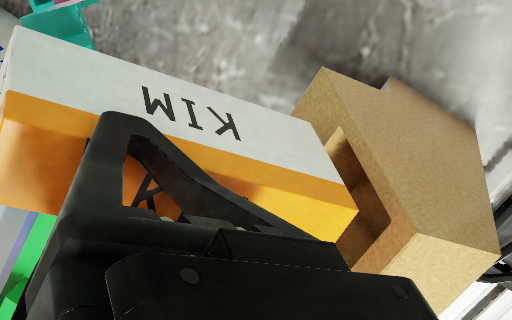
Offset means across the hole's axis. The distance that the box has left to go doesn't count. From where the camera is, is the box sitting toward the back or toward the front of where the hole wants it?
back
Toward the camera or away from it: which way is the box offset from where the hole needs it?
Away
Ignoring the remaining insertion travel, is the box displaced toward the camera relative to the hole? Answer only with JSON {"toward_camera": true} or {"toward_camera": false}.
{"toward_camera": false}
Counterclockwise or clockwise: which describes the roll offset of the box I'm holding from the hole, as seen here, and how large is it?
Counterclockwise, 2.3°.
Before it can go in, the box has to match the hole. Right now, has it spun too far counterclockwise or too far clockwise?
counterclockwise
